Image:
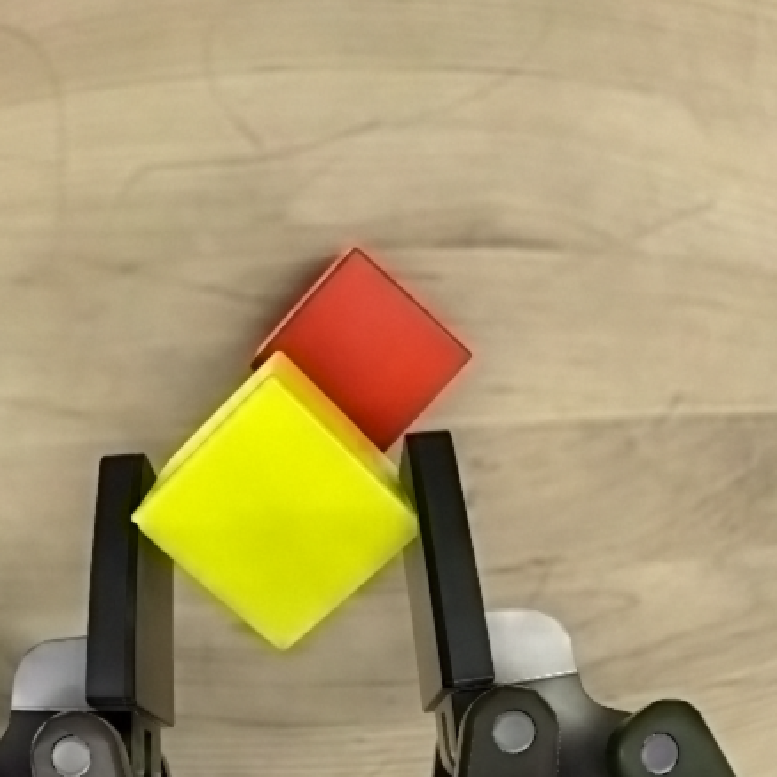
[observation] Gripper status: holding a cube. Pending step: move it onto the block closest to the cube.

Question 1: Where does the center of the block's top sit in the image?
[363, 360]

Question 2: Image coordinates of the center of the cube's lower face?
[282, 465]

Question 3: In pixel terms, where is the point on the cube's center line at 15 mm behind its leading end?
[279, 492]

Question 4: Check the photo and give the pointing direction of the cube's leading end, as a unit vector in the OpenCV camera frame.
[-0.05, -0.26, 0.96]

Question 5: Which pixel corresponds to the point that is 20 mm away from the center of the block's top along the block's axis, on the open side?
[377, 376]

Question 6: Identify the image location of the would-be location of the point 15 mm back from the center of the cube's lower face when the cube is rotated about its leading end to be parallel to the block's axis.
[280, 491]

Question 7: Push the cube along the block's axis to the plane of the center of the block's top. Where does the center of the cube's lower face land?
[282, 457]

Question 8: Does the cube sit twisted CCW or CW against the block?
It sits twisted 4° CW.

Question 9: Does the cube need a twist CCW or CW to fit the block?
It needs a 4° twist CCW.

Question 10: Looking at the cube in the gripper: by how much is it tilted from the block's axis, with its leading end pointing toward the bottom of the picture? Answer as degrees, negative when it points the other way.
0

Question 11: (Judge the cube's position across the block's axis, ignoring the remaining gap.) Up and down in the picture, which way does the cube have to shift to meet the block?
Up

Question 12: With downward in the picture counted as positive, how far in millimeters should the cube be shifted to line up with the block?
-17.9 mm
